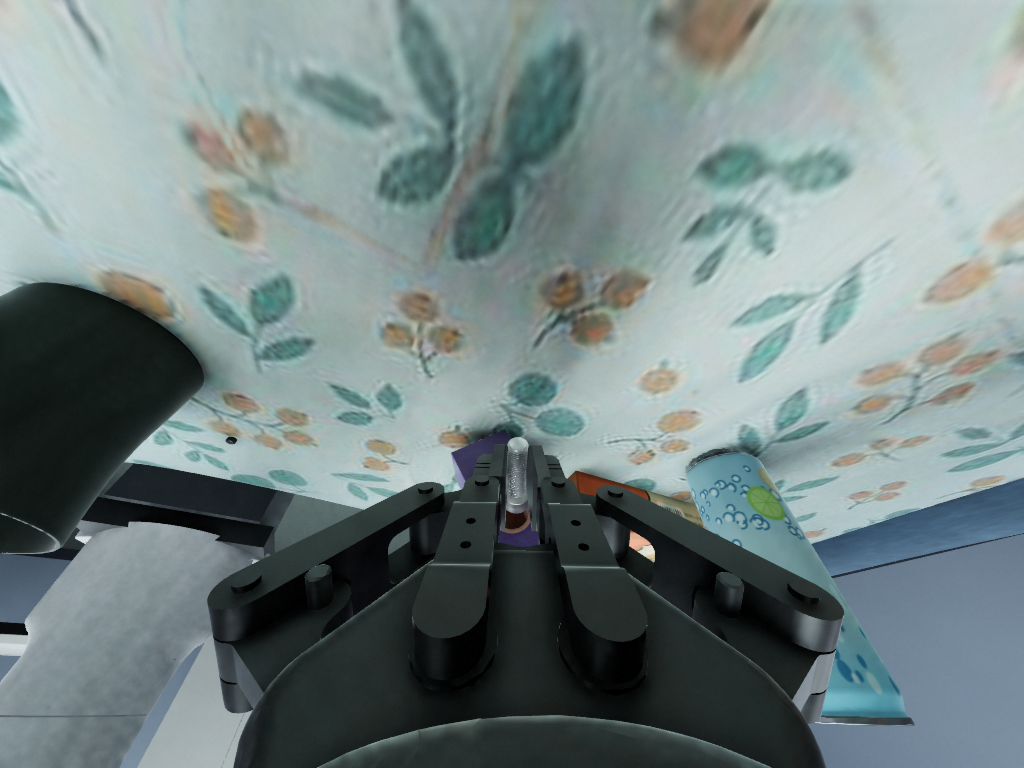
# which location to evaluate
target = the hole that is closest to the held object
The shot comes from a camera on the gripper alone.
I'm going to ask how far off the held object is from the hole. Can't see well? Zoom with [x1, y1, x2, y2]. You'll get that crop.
[460, 420, 580, 540]
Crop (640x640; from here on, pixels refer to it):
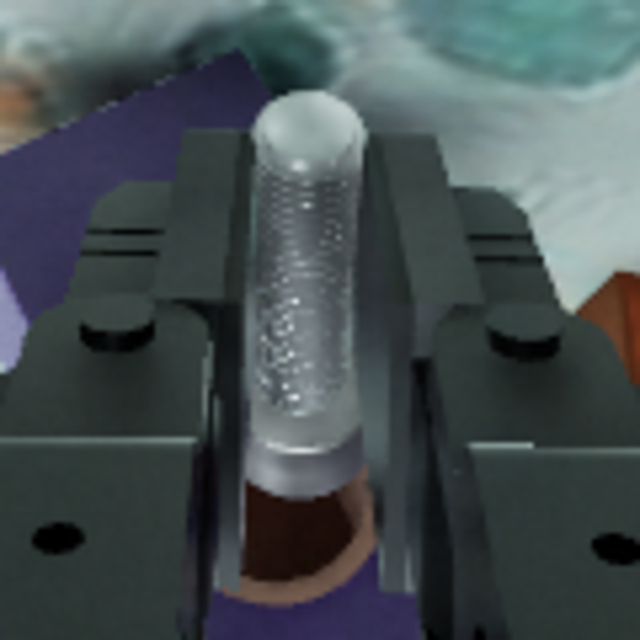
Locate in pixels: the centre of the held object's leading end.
x=298, y=427
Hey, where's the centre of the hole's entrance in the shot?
x=274, y=487
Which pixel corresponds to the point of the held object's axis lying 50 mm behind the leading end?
x=309, y=129
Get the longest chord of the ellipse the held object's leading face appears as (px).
157 px
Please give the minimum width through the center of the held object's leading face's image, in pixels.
145 px
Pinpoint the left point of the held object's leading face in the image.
x=220, y=422
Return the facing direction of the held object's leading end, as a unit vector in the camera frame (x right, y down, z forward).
[-0.01, 0.76, 0.65]
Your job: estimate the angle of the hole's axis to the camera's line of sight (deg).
23°
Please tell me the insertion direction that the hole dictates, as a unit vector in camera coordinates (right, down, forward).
[-0.02, 0.71, 0.71]
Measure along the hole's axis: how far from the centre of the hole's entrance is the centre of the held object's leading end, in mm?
14.4 mm
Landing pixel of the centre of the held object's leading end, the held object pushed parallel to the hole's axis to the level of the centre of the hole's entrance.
x=294, y=484
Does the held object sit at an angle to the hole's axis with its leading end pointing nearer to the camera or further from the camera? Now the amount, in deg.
Nearer, 4°
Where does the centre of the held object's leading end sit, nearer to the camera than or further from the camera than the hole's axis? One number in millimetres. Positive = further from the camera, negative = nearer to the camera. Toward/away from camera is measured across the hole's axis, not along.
0.5
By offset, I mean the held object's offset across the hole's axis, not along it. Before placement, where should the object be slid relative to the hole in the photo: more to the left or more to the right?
It should be slid more to the left.
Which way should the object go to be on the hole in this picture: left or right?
left
